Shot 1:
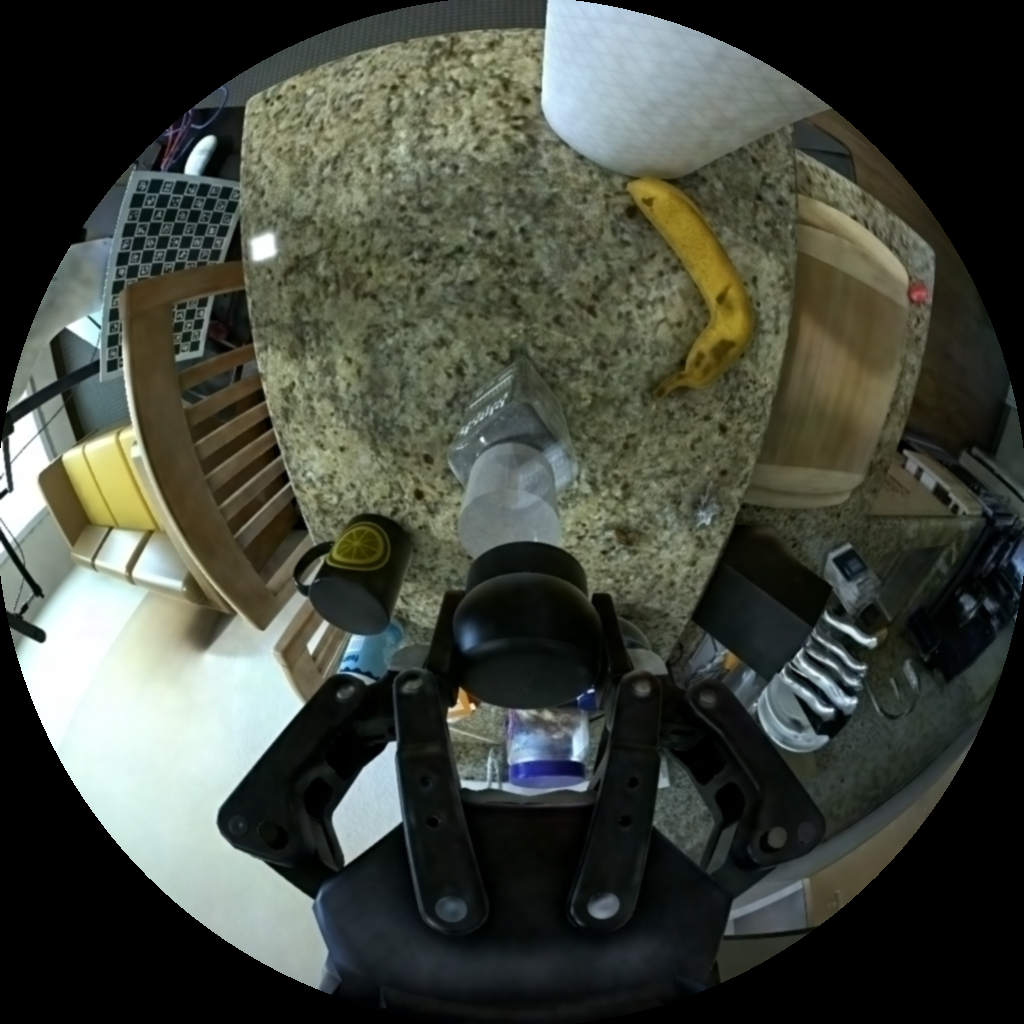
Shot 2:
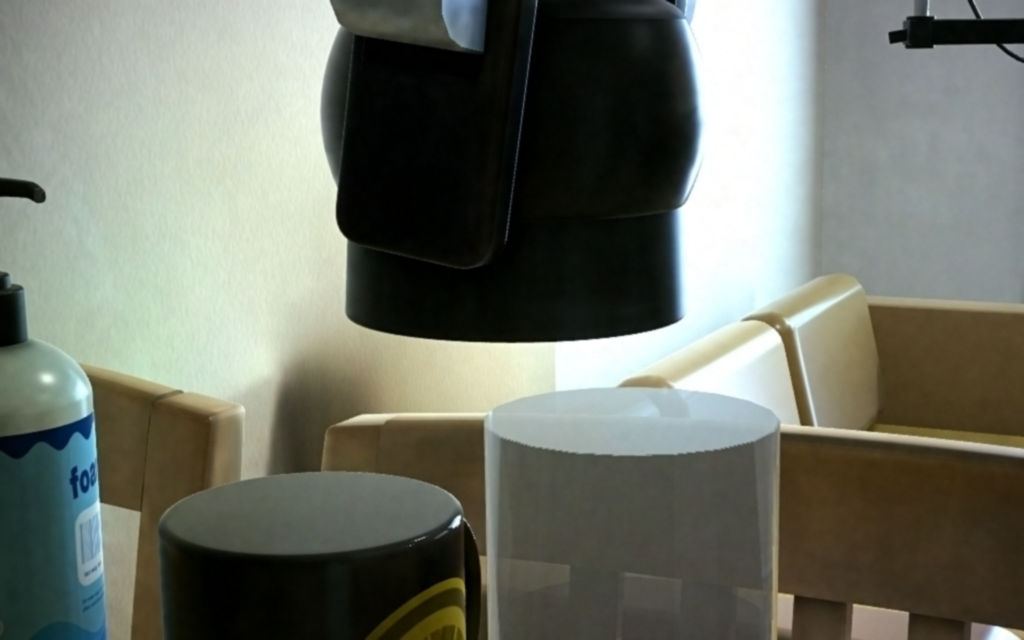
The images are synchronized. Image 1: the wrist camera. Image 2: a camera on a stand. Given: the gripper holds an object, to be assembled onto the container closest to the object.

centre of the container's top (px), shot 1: (509, 533)
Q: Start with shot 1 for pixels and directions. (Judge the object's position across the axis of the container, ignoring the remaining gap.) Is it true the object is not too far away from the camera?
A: No
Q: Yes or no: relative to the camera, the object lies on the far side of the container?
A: Yes
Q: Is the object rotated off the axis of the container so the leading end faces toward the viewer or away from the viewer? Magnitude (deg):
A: 1° away
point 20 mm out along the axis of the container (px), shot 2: (630, 278)
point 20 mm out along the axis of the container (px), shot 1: (506, 568)
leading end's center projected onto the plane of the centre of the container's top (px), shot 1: (526, 560)
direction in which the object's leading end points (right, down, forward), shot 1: [0.04, -0.57, 0.82]
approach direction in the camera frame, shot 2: [0.01, 0.99, 0.17]
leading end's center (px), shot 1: (526, 587)
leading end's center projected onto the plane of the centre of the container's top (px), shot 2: (517, 419)
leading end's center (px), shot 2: (515, 312)
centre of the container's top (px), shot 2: (630, 417)
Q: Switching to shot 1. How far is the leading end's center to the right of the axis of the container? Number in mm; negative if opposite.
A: 7.4
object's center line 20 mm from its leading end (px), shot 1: (525, 628)
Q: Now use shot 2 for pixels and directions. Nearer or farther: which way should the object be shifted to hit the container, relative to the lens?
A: Farther
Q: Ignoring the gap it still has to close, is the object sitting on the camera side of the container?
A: Yes
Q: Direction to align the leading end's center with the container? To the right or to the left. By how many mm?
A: 16.1 mm right
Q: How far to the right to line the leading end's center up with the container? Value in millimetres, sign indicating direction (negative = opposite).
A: 16.1
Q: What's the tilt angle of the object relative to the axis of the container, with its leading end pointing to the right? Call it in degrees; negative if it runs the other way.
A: -1
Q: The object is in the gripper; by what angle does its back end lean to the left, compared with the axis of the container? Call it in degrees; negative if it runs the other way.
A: -1
